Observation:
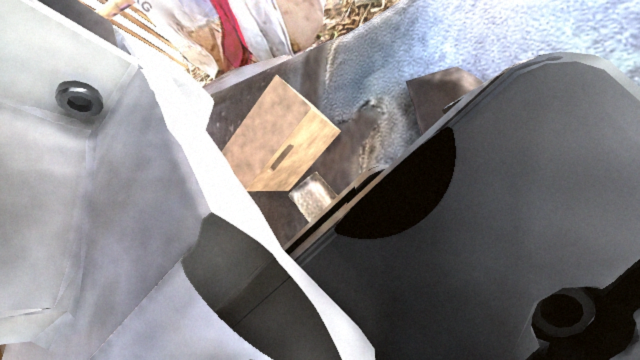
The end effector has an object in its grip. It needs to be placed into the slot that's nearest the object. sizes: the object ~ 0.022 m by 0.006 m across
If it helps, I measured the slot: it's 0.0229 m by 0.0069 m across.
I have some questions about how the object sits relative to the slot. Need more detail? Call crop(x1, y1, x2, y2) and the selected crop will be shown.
crop(250, 110, 360, 220)
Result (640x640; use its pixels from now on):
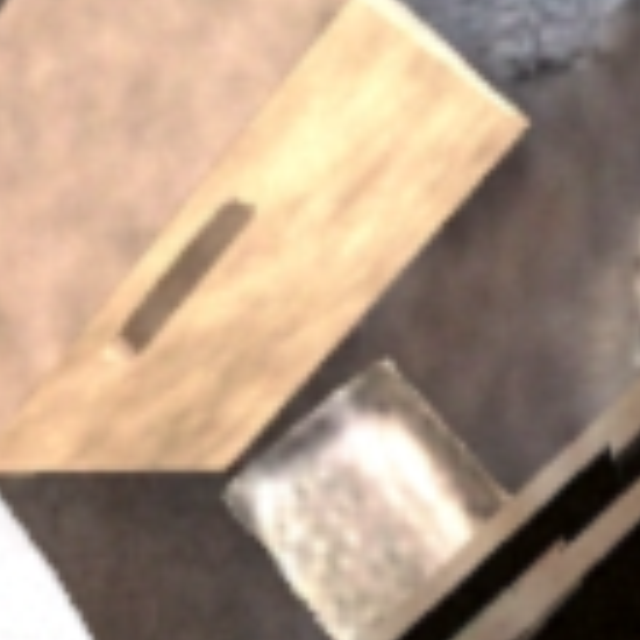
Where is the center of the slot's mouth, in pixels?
(177, 283)
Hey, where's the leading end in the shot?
(306, 430)
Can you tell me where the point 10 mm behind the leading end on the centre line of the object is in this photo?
(365, 500)
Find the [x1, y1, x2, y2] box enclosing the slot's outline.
[103, 199, 255, 361]
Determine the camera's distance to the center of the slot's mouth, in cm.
13.6 cm
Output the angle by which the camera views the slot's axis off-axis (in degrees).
61
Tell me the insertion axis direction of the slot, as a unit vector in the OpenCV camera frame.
[-0.64, -0.70, 0.31]
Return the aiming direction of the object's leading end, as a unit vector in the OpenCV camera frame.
[-0.62, -0.71, 0.32]
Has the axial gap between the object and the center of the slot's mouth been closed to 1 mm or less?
no
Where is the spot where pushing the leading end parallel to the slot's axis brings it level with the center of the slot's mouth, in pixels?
(185, 292)
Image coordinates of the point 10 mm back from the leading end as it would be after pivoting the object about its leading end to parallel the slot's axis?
(367, 499)
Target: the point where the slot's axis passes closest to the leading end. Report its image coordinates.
(300, 423)
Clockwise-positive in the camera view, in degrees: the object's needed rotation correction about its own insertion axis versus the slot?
-20°
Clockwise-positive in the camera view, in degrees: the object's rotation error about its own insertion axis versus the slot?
20°
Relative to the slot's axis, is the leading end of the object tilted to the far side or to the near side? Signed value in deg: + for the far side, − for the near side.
1
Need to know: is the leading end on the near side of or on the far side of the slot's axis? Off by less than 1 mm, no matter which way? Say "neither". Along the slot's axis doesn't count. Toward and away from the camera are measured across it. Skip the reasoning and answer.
far side
